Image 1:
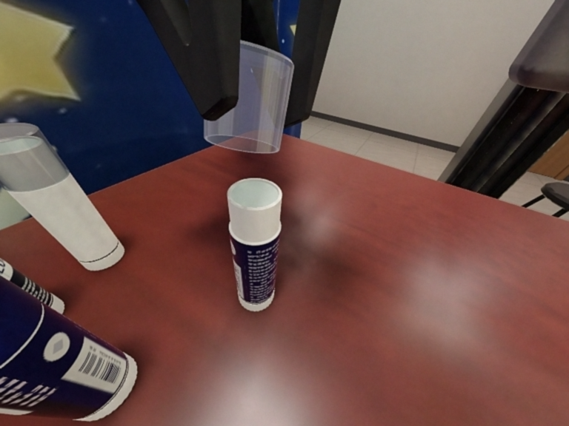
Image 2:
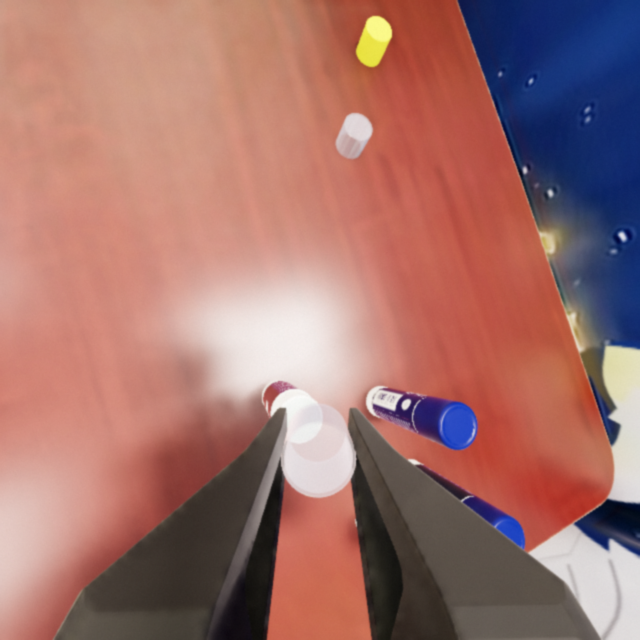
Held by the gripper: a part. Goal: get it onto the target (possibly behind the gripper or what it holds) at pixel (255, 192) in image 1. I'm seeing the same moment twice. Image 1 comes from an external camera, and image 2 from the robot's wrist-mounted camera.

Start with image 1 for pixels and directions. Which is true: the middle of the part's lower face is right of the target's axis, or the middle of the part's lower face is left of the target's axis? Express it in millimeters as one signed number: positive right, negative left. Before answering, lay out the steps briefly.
Leading end at (243, 143), target at (255, 192)
Gap along the axis ≈ 20.5 mm
Pushed straight on, it lands at (246, 192)
Its miss has a component of 9.1 px left
Scale that way ≈ 2.46 px/mm
Offset = 9.1 / 2.46 = 3.7 mm
Answer: -3.7

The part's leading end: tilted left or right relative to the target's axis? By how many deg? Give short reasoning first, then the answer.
Leading end at (243, 143)
20 mm back along its center line: (249, 73)
If it were straight, that would be at (239, 72)
The difference has a component of 9.7 px right
At about 3.58 px/mm, that's 9.7 / 3.58 = 2.7 mm
Its tail end leans asin(2.7 / 20) = 8° that way, so its leading end points left
Answer: left, 8°

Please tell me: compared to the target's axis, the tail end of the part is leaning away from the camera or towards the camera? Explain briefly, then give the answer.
If it were straight, the part would be seen about 68° from end-on
It's seen about 80° from end-on
Its tail end leans 80 - 68 = 12° away from the camera, so its leading end points towards the camera
Answer: away
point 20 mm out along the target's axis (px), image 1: (254, 144)
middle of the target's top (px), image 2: (300, 419)
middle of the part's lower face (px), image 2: (317, 433)
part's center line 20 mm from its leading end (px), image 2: (318, 454)
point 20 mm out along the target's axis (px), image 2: (309, 428)
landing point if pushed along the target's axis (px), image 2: (306, 423)

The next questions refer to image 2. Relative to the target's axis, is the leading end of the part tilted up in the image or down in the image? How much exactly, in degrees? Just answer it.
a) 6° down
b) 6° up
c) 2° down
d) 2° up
b

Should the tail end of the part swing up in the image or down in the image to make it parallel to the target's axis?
up
